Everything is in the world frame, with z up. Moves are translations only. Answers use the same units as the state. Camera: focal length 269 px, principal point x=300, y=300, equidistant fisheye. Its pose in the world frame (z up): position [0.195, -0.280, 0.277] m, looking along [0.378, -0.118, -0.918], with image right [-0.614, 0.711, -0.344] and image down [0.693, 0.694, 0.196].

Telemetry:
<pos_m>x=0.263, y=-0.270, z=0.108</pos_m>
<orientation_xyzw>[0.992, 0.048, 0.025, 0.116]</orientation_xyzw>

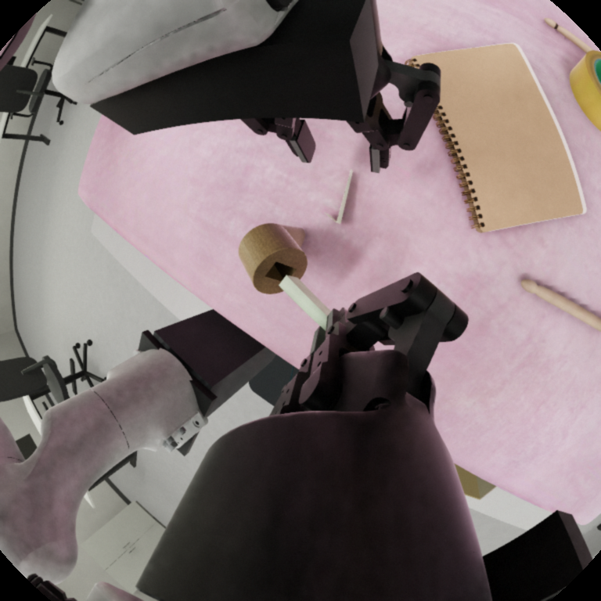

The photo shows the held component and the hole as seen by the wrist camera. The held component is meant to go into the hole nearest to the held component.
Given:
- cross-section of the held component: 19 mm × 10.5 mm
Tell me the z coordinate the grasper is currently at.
0.108 m
